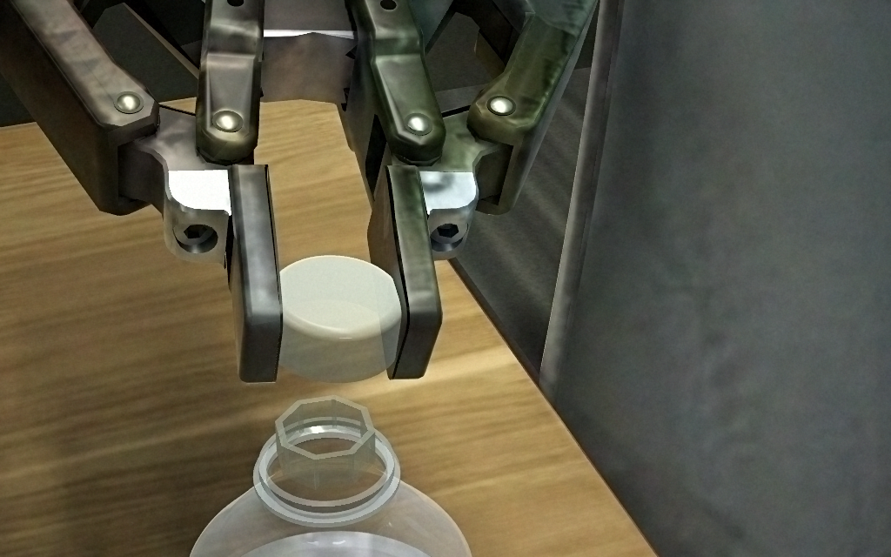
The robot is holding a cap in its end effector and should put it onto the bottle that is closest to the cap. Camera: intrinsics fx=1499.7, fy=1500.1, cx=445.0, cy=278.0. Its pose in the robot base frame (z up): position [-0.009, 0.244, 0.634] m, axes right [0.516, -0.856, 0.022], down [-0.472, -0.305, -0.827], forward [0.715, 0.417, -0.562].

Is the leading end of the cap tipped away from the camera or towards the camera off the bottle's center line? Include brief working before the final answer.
Leading end at (332, 339)
10 mm back along its center line: (336, 297)
If it were straight, that would be at (331, 296)
The difference has a component of 1.0 px towards the camera
At about 3.1 px/mm, that's 1.0 / 3.1 = 0.3 mm
Its rear end leans asin(0.3 / 10) = 2° that way, so its leading end points away from the camera
Final answer: Away
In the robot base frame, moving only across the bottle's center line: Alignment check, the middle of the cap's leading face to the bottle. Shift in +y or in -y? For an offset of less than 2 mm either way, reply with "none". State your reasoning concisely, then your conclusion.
Move right ≈ -1.9 mm, along [0.58, -0.81, 0.00]
Move away from the camera ≈ 4.0 mm, along [0.81, 0.58, 0.00]
y: -1.9 × -0.81 + 4.0 × 0.58 = 3.9 mm
Final answer: +y
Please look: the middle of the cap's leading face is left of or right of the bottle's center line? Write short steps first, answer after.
Leading end at (332, 339), bottle at (324, 426)
Gap along the axis ≈ 24.3 mm
Pushed straight on, it lands at (335, 439)
Its miss has a component of 9.7 px right
Scale that way ≈ 5.06 px/mm
Offset = 9.7 / 5.06 = 1.9 mm
Final answer: Right
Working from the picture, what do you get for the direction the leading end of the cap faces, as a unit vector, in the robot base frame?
[-0.03, 0.10, -0.99]
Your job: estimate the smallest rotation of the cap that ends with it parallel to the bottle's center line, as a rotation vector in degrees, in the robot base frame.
[-6, -2, 0]
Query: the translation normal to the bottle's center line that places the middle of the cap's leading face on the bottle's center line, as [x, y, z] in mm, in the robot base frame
[2.1, 3.9, 0.0]
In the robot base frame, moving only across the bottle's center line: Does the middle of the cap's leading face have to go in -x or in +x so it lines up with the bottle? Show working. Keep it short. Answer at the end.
Move right ≈ -1.9 mm, along [0.58, -0.81, 0.00]
Move away from the camera ≈ 4.0 mm, along [0.81, 0.58, 0.00]
x: -1.9 × 0.58 + 4.0 × 0.81 = 2.1 mm
Final answer: +x
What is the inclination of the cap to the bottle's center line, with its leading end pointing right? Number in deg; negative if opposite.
-6
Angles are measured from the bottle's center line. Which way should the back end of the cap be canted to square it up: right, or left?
It should be canted left.
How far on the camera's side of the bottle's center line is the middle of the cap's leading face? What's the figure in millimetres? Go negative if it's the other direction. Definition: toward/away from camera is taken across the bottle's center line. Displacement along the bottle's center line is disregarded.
4.0
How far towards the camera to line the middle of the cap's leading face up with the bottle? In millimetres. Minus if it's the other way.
-4.0
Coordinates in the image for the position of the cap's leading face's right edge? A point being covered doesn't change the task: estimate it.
(399, 343)
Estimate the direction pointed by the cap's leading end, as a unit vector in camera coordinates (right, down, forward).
[-0.12, 0.81, 0.58]
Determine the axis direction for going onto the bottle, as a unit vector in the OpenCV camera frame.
[-0.02, 0.83, 0.56]
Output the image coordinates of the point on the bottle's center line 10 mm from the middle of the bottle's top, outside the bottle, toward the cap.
(323, 386)
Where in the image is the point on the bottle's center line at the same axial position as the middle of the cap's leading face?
(321, 327)
